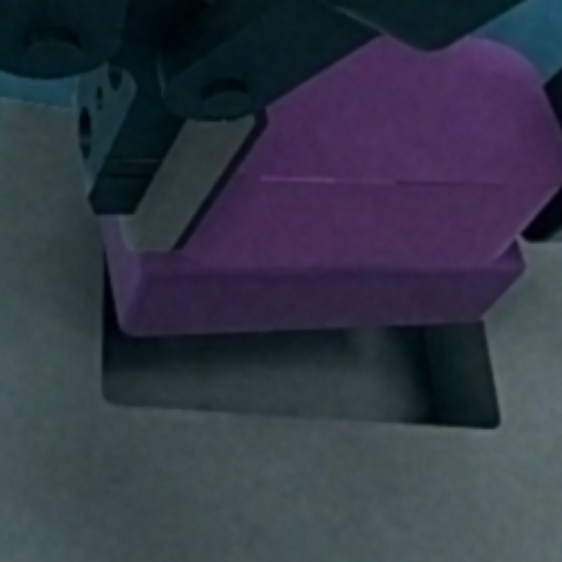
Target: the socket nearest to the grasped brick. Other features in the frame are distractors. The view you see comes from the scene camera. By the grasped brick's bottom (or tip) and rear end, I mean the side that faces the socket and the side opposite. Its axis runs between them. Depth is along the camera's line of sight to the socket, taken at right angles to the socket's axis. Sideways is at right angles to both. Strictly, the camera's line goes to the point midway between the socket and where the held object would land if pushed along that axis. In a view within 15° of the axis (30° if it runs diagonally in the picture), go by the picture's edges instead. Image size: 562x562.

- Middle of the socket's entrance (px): (309, 323)
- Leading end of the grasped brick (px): (297, 247)
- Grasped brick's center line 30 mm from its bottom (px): (363, 137)
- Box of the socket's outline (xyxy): [100, 210, 503, 430]
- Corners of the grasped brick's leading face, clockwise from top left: (89, 163), (434, 176), (484, 322), (120, 338)
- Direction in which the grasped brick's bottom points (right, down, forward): [-0.41, 0.49, 0.77]
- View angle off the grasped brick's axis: 40°
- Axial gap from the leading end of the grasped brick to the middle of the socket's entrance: 3 mm
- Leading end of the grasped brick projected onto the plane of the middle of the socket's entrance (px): (290, 257)
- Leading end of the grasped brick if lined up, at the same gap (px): (316, 313)
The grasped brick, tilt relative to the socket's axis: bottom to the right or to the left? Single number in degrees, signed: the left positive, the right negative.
0
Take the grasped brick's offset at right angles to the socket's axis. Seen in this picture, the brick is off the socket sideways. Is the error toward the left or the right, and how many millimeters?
Toward the left, 9 mm
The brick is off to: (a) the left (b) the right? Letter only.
a
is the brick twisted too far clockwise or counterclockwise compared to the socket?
counterclockwise
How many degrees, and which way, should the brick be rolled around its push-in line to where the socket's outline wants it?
9° clockwise.
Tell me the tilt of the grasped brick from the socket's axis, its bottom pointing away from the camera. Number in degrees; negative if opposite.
-1
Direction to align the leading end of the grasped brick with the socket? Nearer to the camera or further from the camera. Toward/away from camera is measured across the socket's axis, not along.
Nearer
